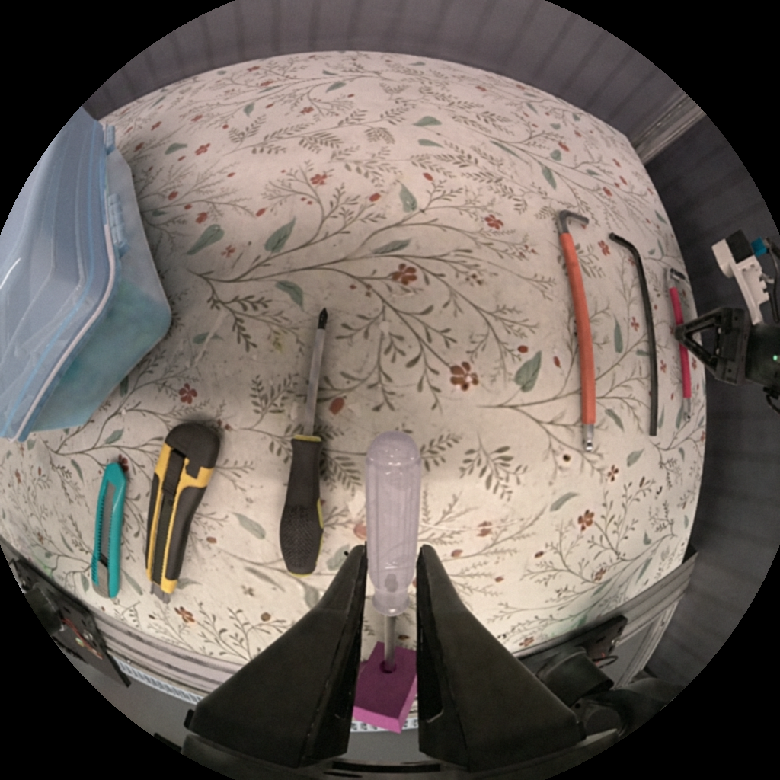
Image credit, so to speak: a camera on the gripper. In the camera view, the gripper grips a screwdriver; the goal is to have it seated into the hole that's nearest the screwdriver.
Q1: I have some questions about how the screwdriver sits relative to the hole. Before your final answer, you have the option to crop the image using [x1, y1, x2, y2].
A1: [340, 620, 440, 720]
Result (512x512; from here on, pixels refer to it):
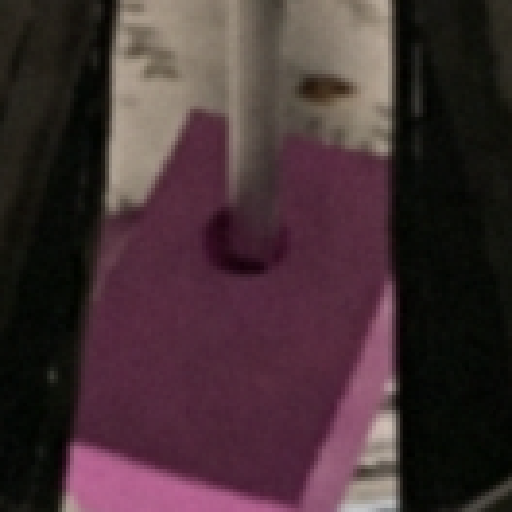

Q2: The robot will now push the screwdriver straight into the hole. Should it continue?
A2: No. Tilt the screwdriver's rear end 3° left, pivoting on its leading end. Shift the screwdriver 7 mm to the far side. Then slide it straight in.
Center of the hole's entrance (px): [245, 240]
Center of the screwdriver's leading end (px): [253, 258]
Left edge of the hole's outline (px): [200, 245]
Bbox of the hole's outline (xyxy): [200, 205, 290, 275]
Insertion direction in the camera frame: [0.05, 0.98, 0.21]
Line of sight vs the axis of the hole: 23°
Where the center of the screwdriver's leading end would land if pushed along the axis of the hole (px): [258, 290]
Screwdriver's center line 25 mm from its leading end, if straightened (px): [240, 171]
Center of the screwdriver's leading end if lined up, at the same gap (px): [239, 205]
